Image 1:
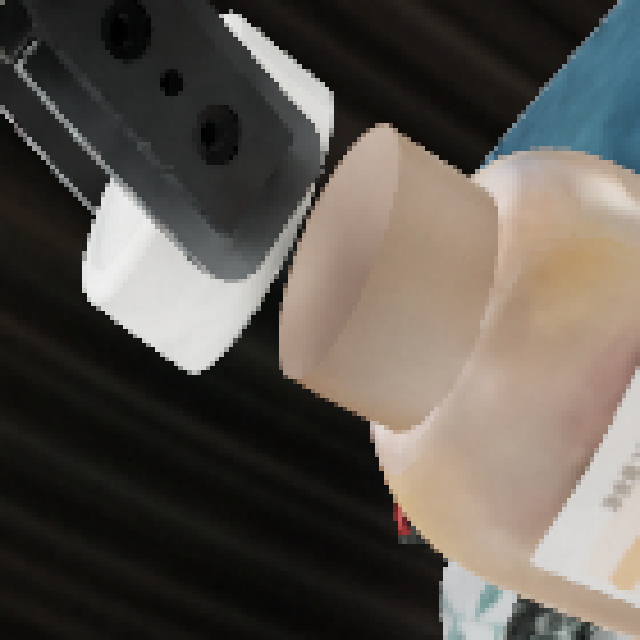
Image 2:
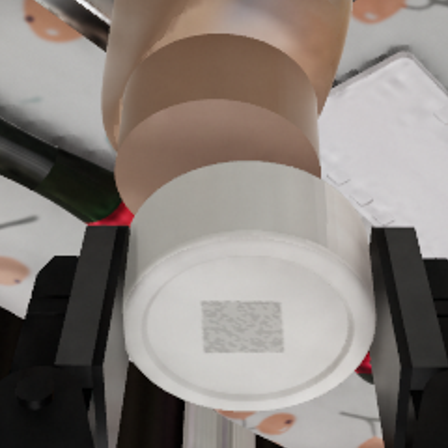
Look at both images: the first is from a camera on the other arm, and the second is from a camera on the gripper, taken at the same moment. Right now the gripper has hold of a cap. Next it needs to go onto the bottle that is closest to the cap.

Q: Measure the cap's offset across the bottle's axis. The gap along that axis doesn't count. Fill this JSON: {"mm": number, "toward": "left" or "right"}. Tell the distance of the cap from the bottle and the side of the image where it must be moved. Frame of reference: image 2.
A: {"mm": 5, "toward": "left"}
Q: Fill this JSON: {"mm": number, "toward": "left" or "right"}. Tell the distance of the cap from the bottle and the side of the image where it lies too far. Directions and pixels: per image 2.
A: {"mm": 5, "toward": "right"}
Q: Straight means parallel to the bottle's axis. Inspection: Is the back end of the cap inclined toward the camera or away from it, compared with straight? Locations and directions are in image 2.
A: The back end is inclined 5° toward the camera.
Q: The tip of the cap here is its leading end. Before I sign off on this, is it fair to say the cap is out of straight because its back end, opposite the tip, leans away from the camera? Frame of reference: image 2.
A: No
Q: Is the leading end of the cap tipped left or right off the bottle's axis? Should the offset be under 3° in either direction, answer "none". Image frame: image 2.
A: none
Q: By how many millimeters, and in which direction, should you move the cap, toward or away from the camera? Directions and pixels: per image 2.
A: 4 mm toward the camera
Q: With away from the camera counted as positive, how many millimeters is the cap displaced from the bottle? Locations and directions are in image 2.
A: 4 mm
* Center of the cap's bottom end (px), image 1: (253, 226)
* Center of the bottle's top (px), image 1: (335, 249)
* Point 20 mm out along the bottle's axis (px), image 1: (221, 178)
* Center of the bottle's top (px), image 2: (218, 178)
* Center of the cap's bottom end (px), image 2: (247, 253)
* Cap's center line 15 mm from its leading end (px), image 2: (247, 318)
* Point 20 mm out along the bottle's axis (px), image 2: (215, 263)
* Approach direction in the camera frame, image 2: [0.01, -0.66, 0.75]
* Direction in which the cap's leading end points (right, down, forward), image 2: [0.00, -0.60, 0.80]
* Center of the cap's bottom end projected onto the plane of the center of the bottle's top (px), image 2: (247, 193)
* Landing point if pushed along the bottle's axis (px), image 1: (336, 277)
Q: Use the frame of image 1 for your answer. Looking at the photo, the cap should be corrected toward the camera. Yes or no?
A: No
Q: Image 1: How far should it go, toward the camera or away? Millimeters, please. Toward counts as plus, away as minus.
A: -6 mm
